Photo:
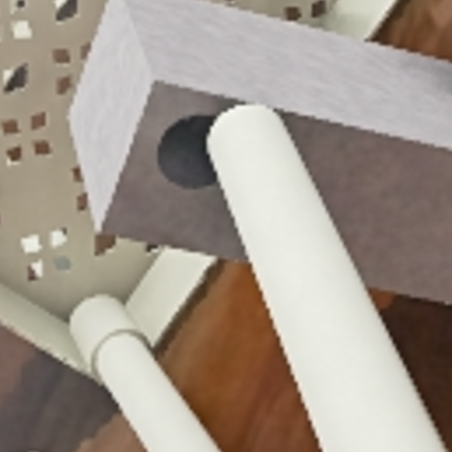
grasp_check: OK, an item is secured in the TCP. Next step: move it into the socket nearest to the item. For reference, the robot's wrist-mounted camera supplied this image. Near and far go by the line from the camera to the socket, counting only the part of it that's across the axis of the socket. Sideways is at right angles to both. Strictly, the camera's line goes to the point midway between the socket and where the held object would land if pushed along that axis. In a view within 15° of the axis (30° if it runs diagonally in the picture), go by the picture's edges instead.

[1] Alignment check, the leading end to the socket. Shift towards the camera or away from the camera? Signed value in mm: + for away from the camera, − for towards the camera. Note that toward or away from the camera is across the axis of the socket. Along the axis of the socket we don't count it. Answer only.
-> +2.1
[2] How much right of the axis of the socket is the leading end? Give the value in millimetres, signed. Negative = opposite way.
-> +9.8
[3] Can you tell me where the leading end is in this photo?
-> (247, 139)
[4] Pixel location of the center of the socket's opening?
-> (198, 151)
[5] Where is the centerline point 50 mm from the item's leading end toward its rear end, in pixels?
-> (309, 281)
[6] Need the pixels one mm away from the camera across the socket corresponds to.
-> 4.3
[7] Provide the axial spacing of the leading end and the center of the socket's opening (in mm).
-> 6.7 mm
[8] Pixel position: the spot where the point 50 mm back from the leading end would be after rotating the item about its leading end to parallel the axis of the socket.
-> (314, 284)
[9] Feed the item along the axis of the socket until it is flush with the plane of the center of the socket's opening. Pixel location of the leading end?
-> (239, 123)
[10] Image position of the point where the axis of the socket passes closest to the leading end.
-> (204, 168)
